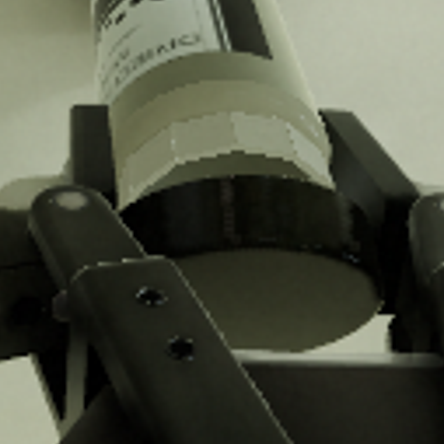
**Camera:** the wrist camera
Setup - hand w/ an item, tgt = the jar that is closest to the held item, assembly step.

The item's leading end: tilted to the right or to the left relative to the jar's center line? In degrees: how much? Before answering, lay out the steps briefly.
Leading end at (231, 245)
10 mm back along its center line: (237, 301)
If it were straight, that would be at (241, 292)
The difference has a component of 5.5 px to the left
At about 6.38 px/mm, that's 5.5 / 6.38 = 0.9 mm
Its tail end leans asin(0.9 / 10) = 5° that way, so its leading end points to the right
Final answer: Right, 5 degrees

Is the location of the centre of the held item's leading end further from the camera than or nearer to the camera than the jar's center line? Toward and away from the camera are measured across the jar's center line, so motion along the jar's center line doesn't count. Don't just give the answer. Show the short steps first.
Leading end at (231, 245), jar at (227, 228)
Gap along the axis ≈ 6.2 mm
Pushed straight on, it lands at (225, 218)
Its miss has a component of 10.9 px nearer to the camera
Scale that way ≈ 4.01 px/mm
Offset = 10.9 / 4.01 = 2.7 mm
Final answer: Nearer

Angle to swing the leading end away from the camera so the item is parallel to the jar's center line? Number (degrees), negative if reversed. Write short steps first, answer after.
Leading end at (231, 245)
10 mm back along its center line: (237, 301)
If it were straight, that would be at (241, 292)
The difference has a component of 10.0 px further from the camera
At about 4.07 px/mm, that's 10.0 / 4.07 = 2.5 mm
Its tail end leans asin(2.5 / 10) = 14° that way, so its leading end points nearer to the camera
Final answer: +14
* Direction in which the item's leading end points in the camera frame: [0.02, -0.79, 0.61]
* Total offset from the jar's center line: 2.7 mm
